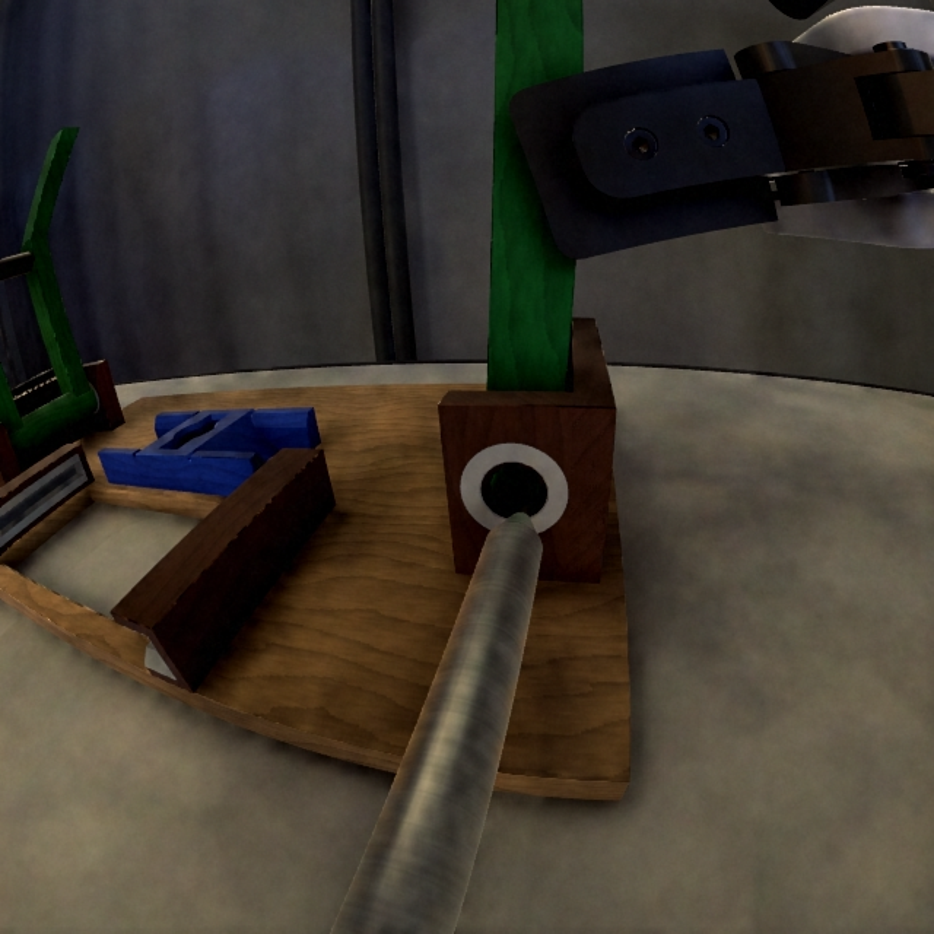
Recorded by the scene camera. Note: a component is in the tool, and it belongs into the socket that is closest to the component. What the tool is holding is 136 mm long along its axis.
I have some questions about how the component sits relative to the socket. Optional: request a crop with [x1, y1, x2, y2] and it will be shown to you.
[360, 400, 640, 680]
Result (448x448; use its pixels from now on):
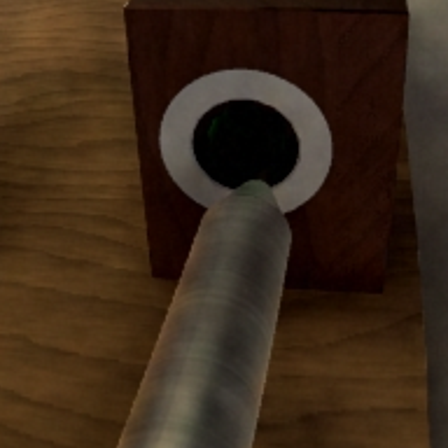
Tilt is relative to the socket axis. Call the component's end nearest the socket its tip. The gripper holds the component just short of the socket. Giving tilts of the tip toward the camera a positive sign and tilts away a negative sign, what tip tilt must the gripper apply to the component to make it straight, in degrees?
+3.3°
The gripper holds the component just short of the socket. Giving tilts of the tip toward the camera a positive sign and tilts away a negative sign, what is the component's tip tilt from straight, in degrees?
-3.3°
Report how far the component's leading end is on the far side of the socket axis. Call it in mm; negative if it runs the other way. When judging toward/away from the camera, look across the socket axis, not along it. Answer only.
-2
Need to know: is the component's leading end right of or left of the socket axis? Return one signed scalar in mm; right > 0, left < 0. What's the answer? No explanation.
2
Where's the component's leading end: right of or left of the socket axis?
Right
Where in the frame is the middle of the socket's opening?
(244, 147)
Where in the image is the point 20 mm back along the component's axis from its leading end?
(223, 315)
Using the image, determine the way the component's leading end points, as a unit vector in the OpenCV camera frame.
[0.23, -0.42, 0.88]
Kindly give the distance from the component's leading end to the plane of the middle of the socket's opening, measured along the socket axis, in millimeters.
11
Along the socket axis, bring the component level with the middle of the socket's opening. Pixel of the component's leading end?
(266, 138)
